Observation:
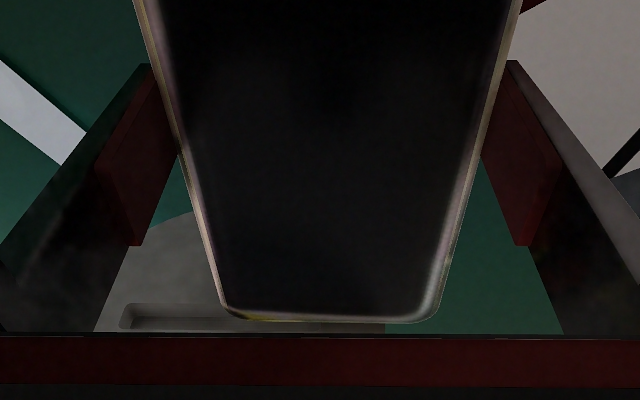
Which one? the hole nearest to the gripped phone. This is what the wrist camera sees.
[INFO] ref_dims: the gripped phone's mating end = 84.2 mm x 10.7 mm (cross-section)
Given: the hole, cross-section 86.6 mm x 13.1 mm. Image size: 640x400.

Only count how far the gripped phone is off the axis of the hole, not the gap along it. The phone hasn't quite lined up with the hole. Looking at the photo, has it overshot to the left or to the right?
It has overshot to the right.
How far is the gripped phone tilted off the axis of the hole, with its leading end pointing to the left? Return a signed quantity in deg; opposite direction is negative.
+1
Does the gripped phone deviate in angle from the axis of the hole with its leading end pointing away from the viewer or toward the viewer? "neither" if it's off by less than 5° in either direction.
neither
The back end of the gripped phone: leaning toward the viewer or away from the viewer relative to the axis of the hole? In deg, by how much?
1° toward
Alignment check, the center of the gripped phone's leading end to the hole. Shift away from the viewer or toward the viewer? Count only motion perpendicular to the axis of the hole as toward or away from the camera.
Away
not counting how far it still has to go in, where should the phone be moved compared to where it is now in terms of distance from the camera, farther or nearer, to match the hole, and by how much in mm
farther, 15 mm
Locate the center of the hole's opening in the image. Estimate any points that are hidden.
[220, 316]
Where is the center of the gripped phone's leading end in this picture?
[329, 313]
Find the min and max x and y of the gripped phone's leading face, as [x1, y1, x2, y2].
[240, 301, 419, 325]
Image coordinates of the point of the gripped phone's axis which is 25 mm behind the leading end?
[329, 276]
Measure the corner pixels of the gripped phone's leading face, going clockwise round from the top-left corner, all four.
[243, 301], [416, 304], [419, 325], [240, 322]
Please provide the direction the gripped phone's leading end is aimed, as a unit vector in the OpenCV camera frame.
[0.02, 0.72, 0.70]
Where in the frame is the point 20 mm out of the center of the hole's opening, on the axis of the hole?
[210, 288]
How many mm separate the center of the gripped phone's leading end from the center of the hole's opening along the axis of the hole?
6 mm
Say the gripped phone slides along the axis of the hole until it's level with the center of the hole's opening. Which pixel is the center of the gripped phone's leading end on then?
[329, 321]
